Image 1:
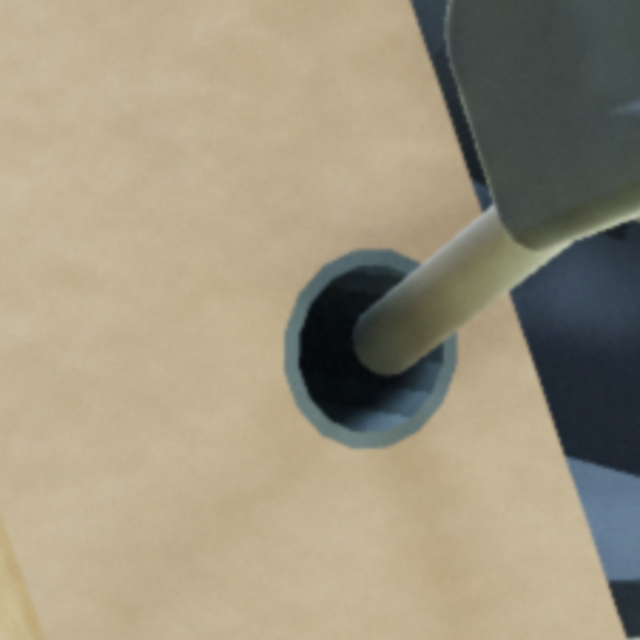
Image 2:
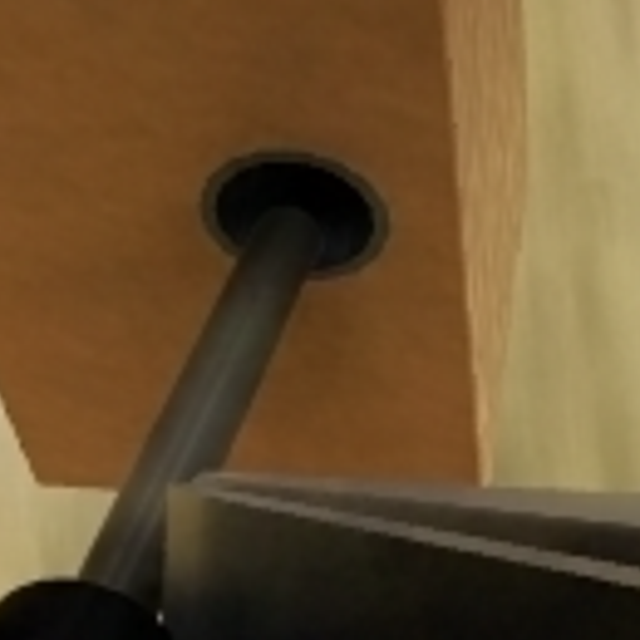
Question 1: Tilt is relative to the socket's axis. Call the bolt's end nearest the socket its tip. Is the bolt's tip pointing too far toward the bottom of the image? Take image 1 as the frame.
Yes
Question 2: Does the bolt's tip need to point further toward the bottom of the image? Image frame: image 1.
No
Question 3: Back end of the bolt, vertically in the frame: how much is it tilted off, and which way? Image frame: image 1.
17.2°, up
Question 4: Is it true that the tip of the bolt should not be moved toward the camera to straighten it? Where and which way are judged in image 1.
No
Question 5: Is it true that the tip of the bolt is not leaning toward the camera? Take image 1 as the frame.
Yes
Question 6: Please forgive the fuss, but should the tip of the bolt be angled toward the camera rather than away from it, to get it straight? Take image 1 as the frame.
Yes
